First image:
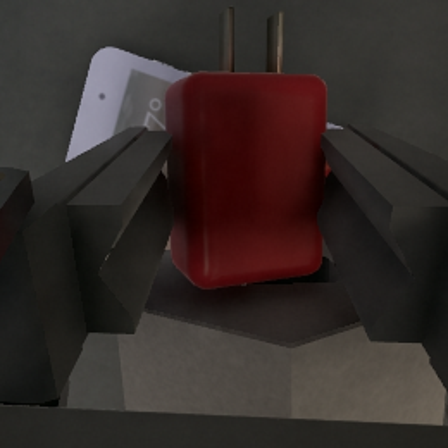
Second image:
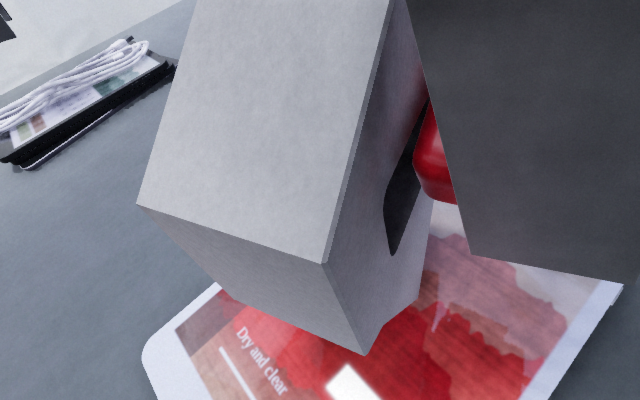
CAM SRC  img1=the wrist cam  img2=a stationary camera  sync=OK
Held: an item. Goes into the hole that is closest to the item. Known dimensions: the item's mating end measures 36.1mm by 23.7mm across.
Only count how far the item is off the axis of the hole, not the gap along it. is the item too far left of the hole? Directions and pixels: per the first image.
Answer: yes

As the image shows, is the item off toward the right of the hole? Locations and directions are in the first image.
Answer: No

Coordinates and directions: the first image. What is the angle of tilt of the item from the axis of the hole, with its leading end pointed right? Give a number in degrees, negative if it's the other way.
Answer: -2

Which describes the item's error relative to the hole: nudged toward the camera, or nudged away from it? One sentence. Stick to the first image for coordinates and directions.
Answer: It's nudged toward the camera.

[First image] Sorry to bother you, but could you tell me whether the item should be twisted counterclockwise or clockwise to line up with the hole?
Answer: Clockwise

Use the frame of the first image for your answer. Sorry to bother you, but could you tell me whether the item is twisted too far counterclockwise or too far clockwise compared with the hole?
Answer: Counterclockwise

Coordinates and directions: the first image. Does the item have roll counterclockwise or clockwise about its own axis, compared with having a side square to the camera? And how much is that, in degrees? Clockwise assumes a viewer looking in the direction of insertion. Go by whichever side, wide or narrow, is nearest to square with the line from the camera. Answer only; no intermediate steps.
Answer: Counterclockwise, 24 degrees
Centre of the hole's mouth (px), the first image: (269,268)
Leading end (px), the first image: (244,272)
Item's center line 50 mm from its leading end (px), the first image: (243,73)
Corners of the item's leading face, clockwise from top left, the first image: (173,269), (281,255), (321,276), (196,294)
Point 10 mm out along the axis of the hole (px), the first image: (268,235)
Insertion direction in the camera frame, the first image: [0.06, 0.97, 0.22]
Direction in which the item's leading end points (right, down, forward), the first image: [0.03, 0.98, 0.22]
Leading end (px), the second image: (433,116)
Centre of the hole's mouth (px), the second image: (411,176)
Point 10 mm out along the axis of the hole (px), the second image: (452,183)
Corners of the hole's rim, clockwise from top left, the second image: (431,87), (431,161), (391,264), (380,200)
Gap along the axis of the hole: 3 mm
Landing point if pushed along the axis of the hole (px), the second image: (418,115)
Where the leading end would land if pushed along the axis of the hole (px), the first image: (245,284)
